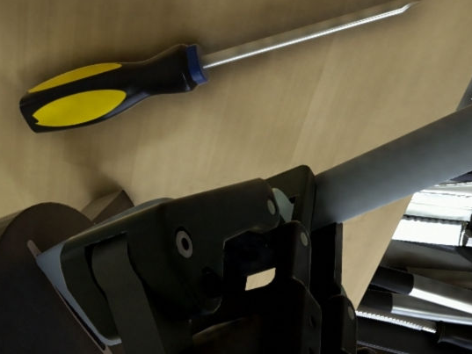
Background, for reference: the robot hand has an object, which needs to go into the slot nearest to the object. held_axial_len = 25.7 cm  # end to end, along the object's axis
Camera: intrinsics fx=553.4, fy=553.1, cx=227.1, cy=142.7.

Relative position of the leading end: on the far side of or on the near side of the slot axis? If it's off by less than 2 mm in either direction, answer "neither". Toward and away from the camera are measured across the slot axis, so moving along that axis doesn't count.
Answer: near side
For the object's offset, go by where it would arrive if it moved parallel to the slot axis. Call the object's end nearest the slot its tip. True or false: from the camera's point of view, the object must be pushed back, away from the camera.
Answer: True
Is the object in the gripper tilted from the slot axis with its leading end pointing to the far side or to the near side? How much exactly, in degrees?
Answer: far side, 1 degree
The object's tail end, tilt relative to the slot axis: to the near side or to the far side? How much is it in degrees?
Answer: near side, 1 degree
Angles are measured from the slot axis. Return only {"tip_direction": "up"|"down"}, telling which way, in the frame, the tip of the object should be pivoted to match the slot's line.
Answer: {"tip_direction": "up"}
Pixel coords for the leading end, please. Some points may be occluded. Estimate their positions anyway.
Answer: (70, 304)
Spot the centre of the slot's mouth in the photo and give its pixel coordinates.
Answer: (72, 303)
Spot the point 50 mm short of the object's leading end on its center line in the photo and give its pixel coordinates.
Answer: (164, 265)
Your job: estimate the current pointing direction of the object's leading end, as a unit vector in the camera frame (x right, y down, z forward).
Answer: [-0.85, 0.41, 0.33]
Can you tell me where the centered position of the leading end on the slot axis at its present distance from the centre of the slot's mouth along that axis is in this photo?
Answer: (78, 302)
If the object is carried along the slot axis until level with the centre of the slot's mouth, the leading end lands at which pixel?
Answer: (64, 306)
